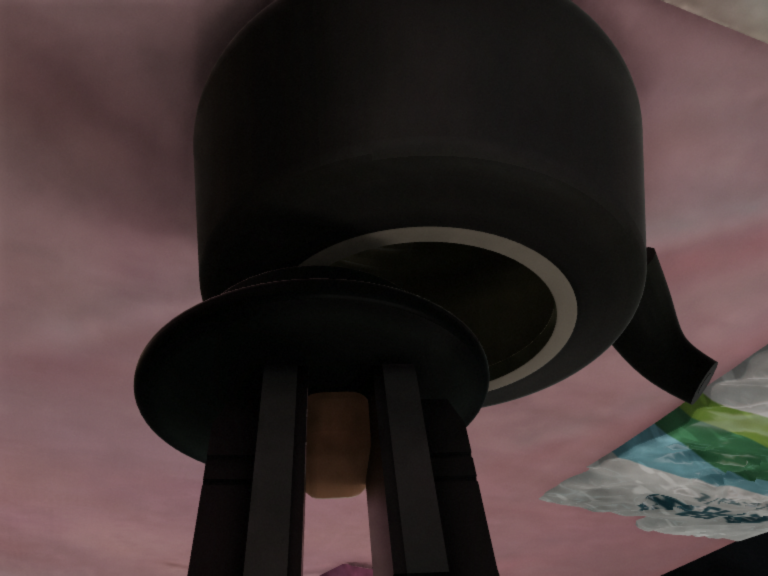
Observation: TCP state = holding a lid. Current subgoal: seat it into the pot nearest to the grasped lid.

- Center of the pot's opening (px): (421, 328)
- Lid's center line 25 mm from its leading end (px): (317, 466)
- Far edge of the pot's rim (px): (414, 394)
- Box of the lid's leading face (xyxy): [197, 264, 428, 401]
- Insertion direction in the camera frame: [0.00, -0.80, 0.60]
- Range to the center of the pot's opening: 14.2 cm
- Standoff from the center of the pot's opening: 4.8 mm
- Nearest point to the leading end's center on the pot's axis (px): (422, 350)
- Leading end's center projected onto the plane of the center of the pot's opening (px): (316, 319)
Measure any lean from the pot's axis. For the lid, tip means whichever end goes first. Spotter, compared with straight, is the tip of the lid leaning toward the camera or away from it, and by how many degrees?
Away from the camera, 3°
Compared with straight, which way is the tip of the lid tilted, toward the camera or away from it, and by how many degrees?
Away from the camera, 3°
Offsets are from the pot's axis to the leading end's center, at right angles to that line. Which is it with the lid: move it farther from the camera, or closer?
Move it farther from the camera, 2.9 mm.
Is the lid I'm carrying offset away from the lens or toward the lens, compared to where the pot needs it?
It's offset toward the lens.
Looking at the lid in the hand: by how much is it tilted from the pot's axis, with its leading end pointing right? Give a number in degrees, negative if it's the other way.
-4
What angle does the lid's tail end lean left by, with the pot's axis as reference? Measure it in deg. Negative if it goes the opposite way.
-4
